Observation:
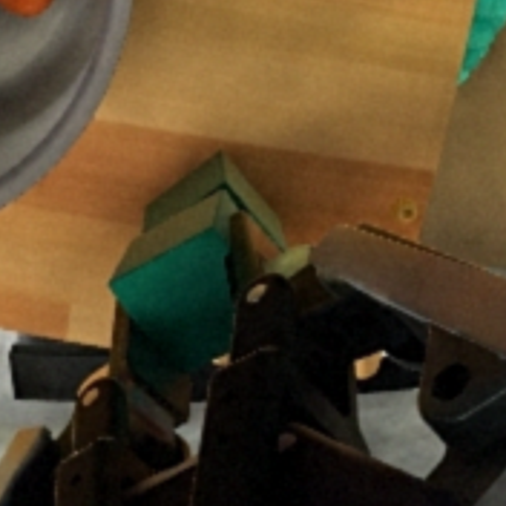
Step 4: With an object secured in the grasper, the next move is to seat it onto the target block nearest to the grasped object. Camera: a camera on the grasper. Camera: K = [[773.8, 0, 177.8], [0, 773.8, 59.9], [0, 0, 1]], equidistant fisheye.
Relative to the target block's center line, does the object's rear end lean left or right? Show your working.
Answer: Leading end at (206, 259)
20 mm back along its center line: (197, 290)
If it were straight, that would be at (208, 294)
The difference has a component of 10.8 px left
At about 4.19 px/mm, that's 10.8 / 4.19 = 2.6 mm
Its rear end leans asin(2.6 / 20) = 7° that way, so its leading end points right
So: left
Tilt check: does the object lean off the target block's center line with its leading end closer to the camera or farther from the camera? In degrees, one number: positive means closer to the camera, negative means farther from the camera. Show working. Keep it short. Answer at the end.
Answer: If it were straight, the object would be seen about 25° from end-on
It's seen about 23° from end-on
Its rear end leans 25 - 23 = 2° closer to the camera, so its leading end points farther from the camera
So: -2
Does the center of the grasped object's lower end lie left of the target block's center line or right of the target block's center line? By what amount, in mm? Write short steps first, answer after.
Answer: Leading end at (206, 259), target block at (215, 253)
Gap along the axis ≈ 3.9 mm
Pushed straight on, it lands at (206, 253)
Its miss has a component of 9.3 px left
Scale that way ≈ 3.74 px/mm
Offset = 9.3 / 3.74 = 2.5 mm
So: 2.5 mm left
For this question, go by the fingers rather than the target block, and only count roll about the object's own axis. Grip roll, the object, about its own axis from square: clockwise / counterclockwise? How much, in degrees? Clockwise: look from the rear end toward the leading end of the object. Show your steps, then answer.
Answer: Across its leading end, its midline runs from (176, 214) to (235, 302)
Square in the fingers, that would run from (172, 217) to (240, 299)
So it's rolled about 6° clockwise
So: 6° clockwise
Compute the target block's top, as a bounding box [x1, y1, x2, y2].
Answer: [138, 181, 291, 319]
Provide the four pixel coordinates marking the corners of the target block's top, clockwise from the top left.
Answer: (138, 244), (226, 181), (291, 260), (205, 319)
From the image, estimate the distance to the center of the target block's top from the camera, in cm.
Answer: 20.9 cm
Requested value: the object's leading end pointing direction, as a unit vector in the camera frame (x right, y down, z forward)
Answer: [0.14, -0.14, 0.98]
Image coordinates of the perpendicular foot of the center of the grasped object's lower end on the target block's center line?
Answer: (216, 259)
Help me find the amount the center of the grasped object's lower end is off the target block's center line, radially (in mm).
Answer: 2.5
